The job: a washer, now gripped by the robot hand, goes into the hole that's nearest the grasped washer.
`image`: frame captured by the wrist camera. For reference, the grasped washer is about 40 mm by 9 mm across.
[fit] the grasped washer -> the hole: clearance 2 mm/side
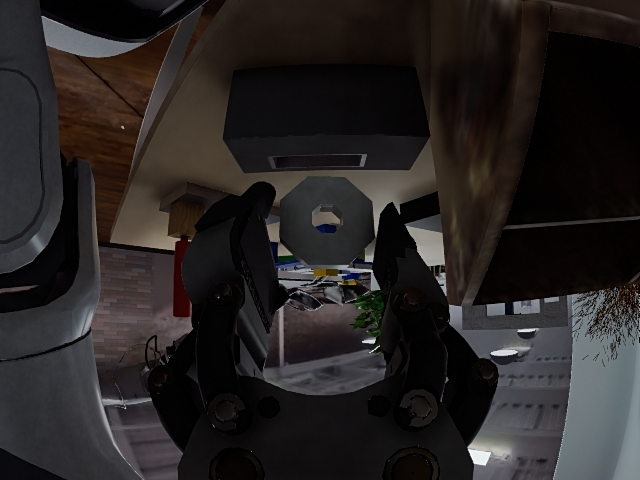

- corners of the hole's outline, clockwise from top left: (272, 157), (362, 154), (359, 166), (276, 168)
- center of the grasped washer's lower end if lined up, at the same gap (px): (317, 188)
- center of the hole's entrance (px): (317, 161)
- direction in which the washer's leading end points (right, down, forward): [-0.01, -0.96, 0.28]
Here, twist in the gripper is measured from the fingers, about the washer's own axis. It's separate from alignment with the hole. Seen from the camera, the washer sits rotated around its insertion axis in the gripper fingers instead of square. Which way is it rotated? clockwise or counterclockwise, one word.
clockwise
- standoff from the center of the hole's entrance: 15.2 mm
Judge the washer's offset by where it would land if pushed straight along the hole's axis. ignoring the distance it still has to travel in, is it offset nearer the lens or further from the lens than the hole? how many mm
nearer the lens, 10.3 mm
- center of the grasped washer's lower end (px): (325, 180)
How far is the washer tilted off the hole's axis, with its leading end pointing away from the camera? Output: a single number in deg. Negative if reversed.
5
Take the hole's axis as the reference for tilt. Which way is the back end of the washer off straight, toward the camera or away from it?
Toward the camera, by 5°.
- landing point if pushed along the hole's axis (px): (324, 151)
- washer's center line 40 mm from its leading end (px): (327, 267)
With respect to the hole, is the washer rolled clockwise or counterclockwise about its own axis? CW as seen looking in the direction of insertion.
clockwise
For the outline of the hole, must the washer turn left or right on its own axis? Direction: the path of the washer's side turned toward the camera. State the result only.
left
